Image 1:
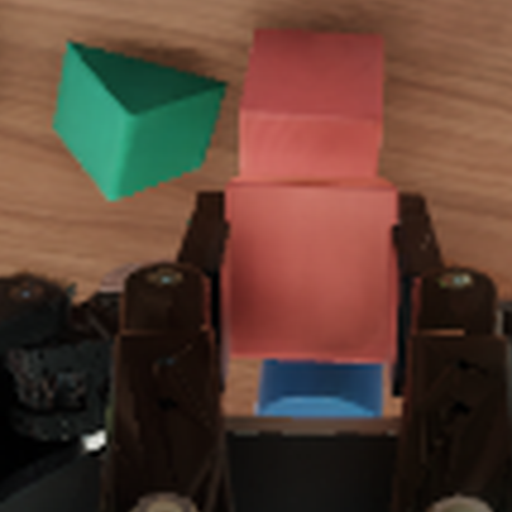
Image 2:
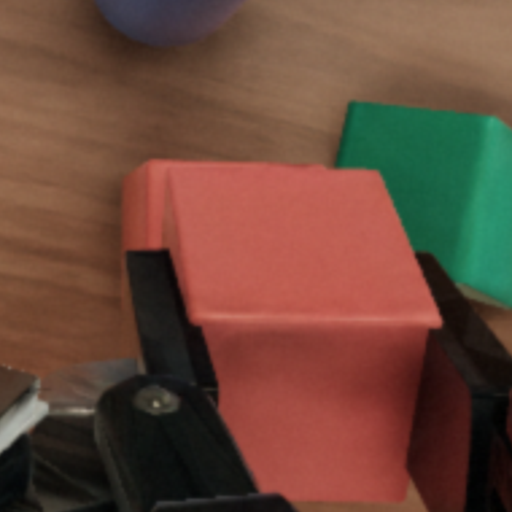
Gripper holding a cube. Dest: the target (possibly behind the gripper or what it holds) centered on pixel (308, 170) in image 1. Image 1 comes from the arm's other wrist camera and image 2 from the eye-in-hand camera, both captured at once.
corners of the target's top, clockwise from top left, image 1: [237, 111], [383, 121], [372, 223], [239, 214]
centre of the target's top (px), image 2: [239, 255]
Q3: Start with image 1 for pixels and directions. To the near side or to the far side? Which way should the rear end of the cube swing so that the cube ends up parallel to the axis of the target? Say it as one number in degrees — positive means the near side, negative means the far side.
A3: -41
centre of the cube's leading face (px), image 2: [262, 253]
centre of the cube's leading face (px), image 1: [309, 252]
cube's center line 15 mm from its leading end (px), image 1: [310, 263]
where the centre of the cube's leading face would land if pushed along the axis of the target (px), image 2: [227, 257]
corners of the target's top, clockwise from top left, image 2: [145, 158], [327, 162], [335, 356], [146, 352]
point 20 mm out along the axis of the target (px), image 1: [301, 240]
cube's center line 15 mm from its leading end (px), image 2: [280, 328]
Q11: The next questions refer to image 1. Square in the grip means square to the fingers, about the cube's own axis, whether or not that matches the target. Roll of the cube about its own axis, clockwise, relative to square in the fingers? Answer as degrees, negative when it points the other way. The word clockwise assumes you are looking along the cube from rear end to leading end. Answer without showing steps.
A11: 1
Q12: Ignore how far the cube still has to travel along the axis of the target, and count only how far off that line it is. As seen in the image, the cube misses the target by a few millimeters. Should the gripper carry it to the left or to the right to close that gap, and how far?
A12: To the left, 1.9 mm
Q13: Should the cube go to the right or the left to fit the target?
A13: It should go to the left.
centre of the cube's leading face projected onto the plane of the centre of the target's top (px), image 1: [317, 169]
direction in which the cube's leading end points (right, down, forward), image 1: [0.06, -0.03, 1.00]
